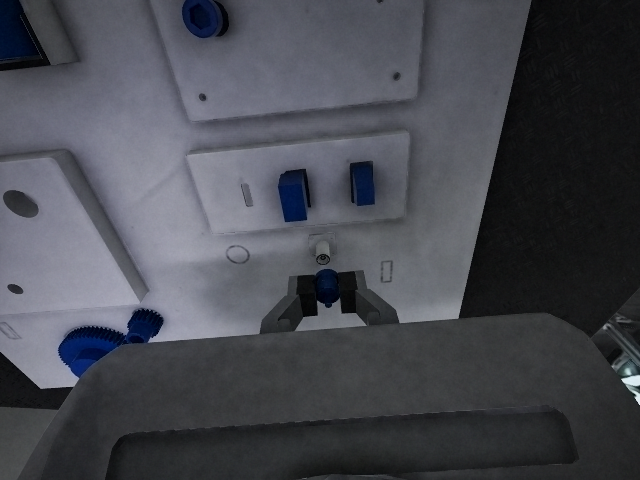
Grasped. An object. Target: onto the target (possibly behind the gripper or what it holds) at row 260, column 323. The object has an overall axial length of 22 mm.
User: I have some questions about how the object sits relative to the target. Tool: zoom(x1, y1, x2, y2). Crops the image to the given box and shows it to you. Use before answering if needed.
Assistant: zoom(270, 240, 370, 340)
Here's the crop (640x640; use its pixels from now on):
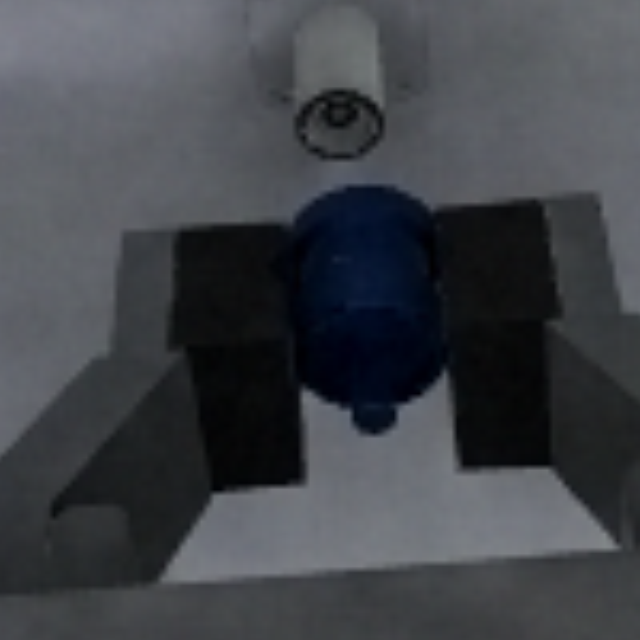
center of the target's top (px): (340, 128)
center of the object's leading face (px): (363, 241)
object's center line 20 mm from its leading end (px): (373, 403)
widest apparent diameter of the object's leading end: 159 px
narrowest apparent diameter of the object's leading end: 117 px
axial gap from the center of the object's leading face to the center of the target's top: 11.5 mm
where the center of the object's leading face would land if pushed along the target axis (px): (360, 162)
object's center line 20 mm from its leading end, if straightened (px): (370, 400)
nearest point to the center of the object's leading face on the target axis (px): (342, 206)
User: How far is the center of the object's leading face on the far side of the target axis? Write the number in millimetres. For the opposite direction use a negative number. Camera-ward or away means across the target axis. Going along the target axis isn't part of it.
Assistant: 4.3
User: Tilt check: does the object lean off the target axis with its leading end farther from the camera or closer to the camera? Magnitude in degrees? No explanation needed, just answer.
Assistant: closer, 1°
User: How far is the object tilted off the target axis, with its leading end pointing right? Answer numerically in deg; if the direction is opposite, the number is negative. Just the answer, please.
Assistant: -1
